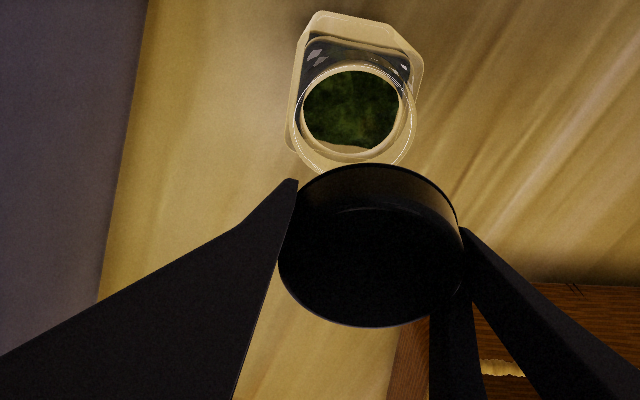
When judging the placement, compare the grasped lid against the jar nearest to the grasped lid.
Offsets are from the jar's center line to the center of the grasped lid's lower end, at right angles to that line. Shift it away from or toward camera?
Toward
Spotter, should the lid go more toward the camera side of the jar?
Yes
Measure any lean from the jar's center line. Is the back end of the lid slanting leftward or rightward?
It slants leftward.
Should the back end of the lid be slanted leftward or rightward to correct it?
It should be slanted rightward.
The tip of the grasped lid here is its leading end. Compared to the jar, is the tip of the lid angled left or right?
Right.
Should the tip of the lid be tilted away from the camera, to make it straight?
Yes
